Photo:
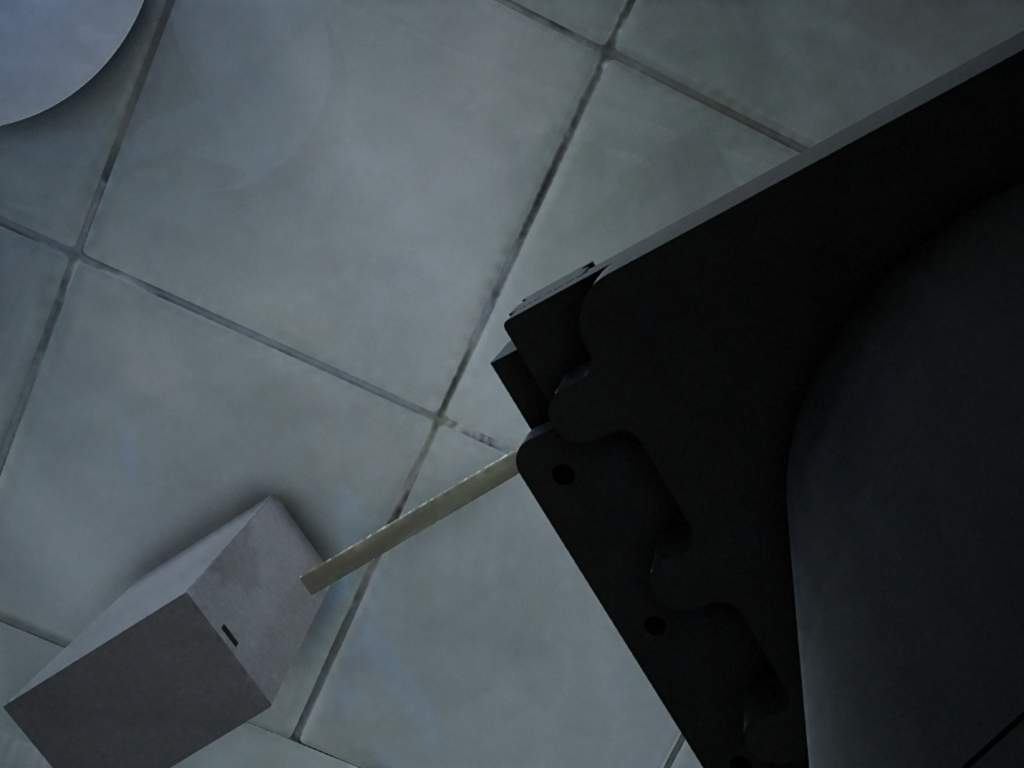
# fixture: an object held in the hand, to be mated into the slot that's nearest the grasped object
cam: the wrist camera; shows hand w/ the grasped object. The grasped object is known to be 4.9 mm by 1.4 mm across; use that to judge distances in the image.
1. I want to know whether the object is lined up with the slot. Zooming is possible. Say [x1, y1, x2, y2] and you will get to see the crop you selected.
[170, 480, 390, 700]
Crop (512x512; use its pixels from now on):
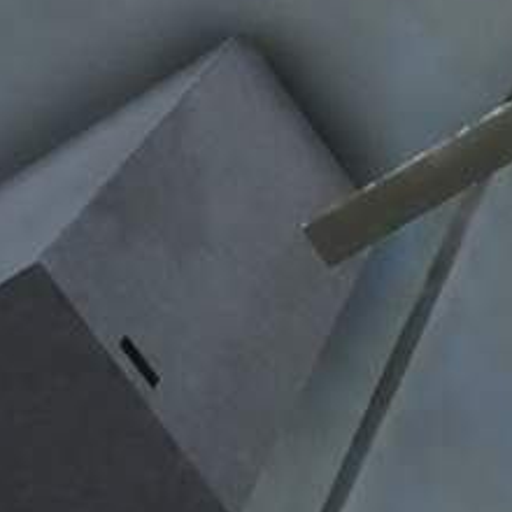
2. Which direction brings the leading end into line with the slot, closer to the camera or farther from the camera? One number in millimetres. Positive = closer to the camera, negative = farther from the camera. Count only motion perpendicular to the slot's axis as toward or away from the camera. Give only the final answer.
1.9
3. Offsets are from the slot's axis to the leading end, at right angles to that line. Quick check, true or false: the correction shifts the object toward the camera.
True
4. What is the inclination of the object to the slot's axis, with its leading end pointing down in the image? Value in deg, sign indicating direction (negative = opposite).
-1
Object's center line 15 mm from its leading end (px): x=451, y=166
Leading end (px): x=316, y=246
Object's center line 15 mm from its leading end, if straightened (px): x=448, y=164
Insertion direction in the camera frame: [-0.84, 0.53, 0.08]
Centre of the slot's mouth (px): x=139, y=361
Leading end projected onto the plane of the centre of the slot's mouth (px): x=146, y=351
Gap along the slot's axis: 19.7 mm
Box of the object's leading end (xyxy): [300, 222, 332, 269]
